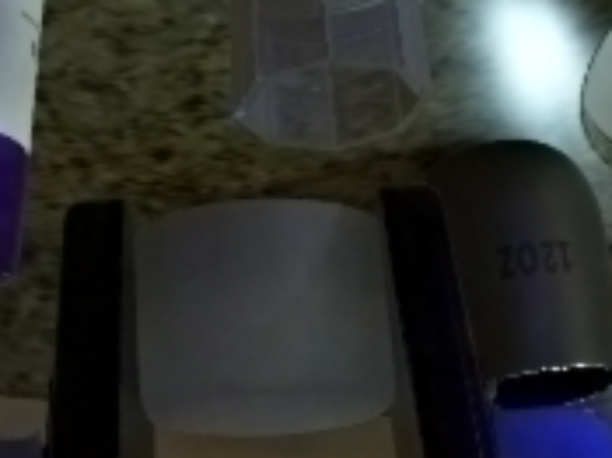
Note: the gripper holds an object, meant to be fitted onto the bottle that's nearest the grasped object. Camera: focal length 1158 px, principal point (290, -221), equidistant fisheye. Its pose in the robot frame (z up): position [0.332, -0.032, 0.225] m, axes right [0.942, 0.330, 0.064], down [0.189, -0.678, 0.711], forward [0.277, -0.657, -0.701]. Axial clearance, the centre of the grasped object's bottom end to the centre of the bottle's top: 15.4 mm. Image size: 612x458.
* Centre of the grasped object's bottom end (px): (259, 245)
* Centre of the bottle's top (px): (333, 107)
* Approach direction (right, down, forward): [-0.06, -0.71, 0.70]
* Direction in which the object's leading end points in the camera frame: [-0.06, -0.73, 0.68]
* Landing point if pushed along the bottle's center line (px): (252, 121)

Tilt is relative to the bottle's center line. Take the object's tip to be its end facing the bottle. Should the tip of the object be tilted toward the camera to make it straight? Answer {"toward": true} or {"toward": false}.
{"toward": false}

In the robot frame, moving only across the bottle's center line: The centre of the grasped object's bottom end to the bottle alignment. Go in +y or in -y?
+y

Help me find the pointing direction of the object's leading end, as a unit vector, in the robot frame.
[-0.01, 0.03, -1.00]

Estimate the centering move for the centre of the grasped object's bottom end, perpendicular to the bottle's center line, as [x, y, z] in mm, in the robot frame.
[8.0, 5.2, 0.0]

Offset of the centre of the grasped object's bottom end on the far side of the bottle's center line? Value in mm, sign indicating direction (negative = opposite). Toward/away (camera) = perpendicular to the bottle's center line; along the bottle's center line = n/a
1.9

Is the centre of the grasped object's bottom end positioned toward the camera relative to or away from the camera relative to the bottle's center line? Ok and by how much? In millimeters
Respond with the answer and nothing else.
Away, 1.9 mm

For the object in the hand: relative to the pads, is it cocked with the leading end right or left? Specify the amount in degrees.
Right, 1 degree
